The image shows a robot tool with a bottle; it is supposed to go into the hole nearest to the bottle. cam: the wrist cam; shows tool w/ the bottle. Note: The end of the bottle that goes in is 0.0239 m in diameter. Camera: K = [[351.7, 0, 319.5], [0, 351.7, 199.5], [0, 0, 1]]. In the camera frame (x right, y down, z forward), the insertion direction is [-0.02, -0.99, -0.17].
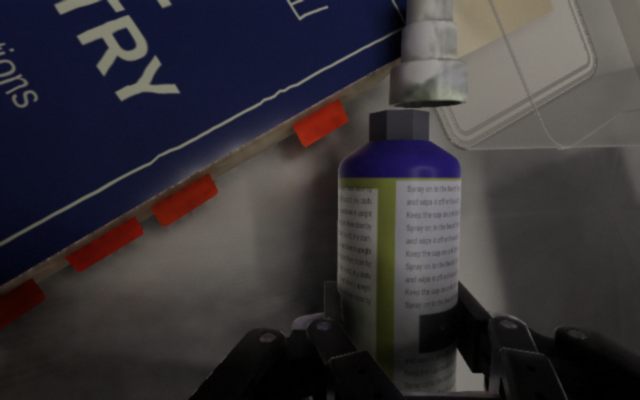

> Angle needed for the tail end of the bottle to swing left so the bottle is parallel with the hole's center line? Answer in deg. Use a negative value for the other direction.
0
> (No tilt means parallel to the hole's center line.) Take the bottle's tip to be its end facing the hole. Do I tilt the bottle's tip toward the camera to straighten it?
Yes.
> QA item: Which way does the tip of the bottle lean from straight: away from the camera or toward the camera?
The tip leans 6° away from the camera.
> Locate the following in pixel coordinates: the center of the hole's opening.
(426, 104)
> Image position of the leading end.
(398, 114)
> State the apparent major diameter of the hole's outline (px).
68 px
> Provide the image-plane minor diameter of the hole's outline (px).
6 px
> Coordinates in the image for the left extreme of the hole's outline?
(393, 105)
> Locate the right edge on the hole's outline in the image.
(461, 102)
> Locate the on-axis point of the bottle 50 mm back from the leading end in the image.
(396, 232)
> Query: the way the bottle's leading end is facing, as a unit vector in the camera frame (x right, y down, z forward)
[0.00, -1.00, -0.06]
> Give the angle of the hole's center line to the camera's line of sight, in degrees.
85 degrees
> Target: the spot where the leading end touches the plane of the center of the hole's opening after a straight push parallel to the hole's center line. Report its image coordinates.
(398, 105)
